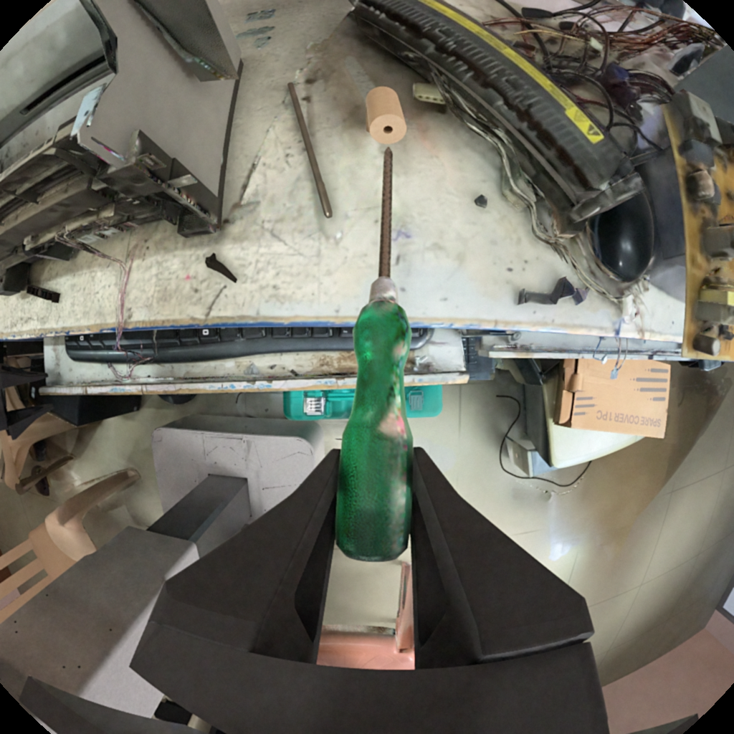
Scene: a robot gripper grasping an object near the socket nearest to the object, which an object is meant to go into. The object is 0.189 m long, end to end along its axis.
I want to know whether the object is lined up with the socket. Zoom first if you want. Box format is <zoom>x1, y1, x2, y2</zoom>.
<zoom>340, 100, 440, 200</zoom>
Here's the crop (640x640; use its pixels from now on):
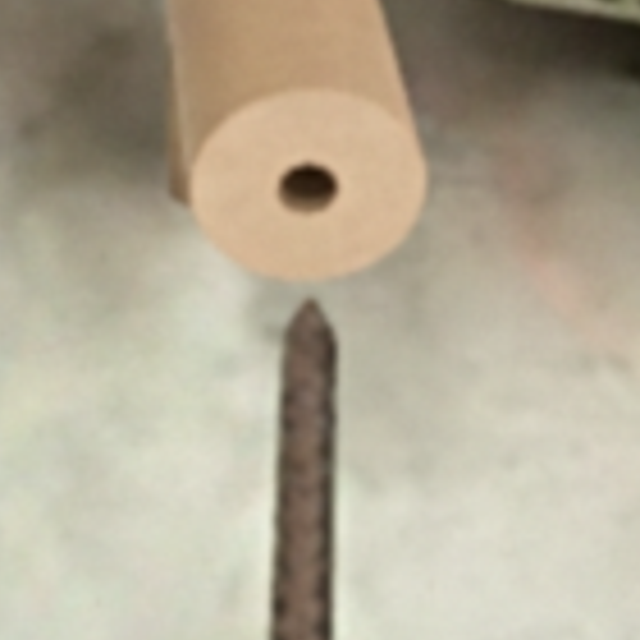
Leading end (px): (309, 304)
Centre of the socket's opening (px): (307, 188)
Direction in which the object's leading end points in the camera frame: [0.05, -0.95, 0.31]
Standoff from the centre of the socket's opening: 21.5 mm
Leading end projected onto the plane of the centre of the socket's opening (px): (288, 185)
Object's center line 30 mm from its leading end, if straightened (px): (344, 513)

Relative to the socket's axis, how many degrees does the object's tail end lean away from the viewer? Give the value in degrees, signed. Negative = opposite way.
0

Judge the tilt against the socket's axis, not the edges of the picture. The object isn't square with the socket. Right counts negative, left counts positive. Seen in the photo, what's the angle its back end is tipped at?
6°

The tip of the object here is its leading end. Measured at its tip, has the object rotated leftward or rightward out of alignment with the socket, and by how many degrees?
Rightward, 6°
